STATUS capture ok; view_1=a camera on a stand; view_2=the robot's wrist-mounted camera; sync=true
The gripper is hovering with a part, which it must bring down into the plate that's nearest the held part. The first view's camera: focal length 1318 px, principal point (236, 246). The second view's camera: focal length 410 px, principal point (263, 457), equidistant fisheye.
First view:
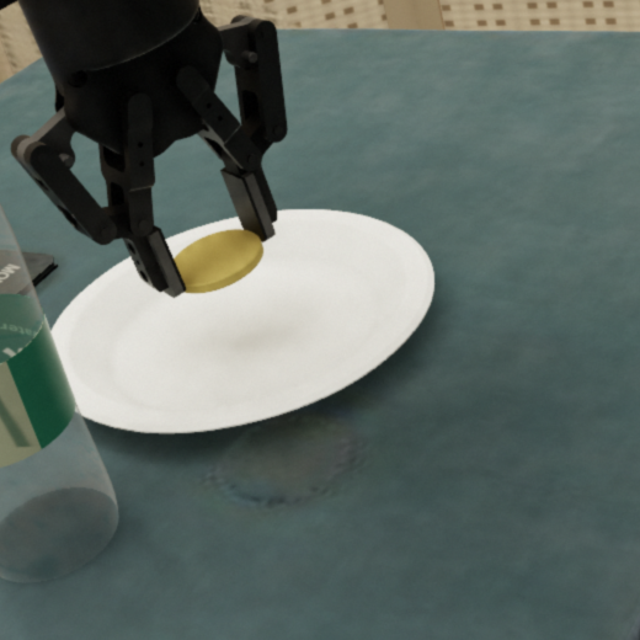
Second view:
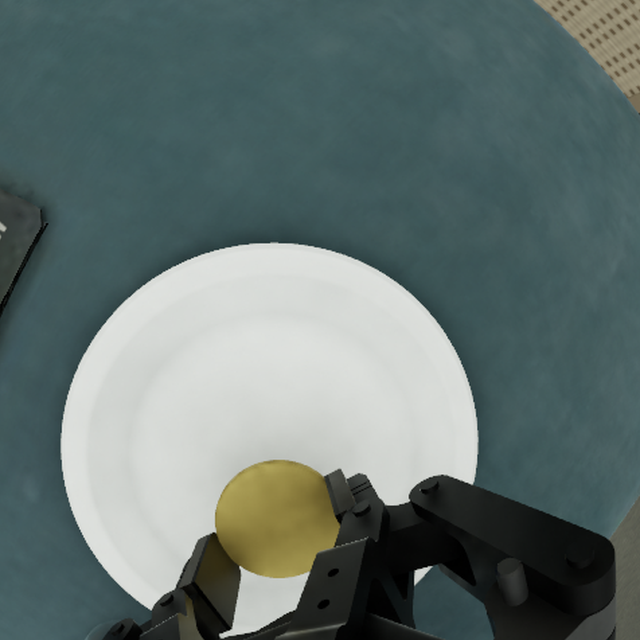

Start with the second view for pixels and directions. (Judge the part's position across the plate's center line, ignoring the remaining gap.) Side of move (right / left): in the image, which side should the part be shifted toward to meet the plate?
Right
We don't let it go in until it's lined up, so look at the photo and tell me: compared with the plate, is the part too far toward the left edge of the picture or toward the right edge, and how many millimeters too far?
Toward the left edge, 4 mm
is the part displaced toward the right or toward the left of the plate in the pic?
toward the left
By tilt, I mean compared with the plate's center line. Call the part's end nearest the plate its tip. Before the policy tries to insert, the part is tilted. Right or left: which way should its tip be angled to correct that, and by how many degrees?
Left, 6 degrees
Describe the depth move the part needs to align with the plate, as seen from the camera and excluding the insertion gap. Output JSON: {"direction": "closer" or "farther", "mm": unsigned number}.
{"direction": "closer", "mm": 8}
